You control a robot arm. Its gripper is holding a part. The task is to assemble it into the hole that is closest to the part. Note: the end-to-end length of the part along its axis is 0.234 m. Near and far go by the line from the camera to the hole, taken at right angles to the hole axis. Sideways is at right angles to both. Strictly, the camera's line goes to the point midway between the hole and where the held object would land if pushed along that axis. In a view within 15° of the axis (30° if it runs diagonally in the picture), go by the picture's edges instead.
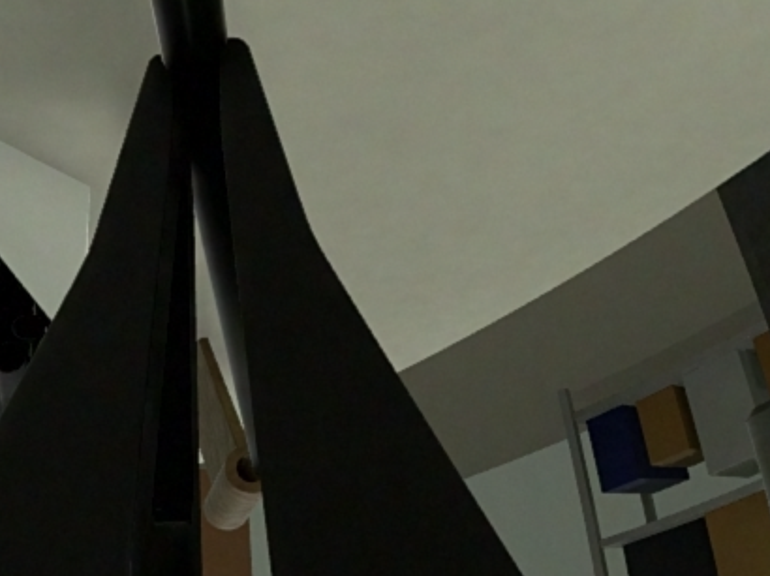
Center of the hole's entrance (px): (251,468)
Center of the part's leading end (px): (266,465)
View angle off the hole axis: 18 degrees
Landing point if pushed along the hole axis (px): (262,472)
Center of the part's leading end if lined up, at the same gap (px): (255,461)

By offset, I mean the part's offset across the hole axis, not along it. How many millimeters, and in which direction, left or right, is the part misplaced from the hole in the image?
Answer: 3.7 mm, right

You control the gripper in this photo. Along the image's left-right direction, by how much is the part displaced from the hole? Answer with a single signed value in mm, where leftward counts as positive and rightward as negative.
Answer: -3.7 mm

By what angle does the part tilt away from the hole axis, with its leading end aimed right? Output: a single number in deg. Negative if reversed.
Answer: 10

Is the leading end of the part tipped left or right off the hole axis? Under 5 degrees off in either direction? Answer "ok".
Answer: Right

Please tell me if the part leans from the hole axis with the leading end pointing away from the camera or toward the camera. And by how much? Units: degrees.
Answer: 8 degrees away
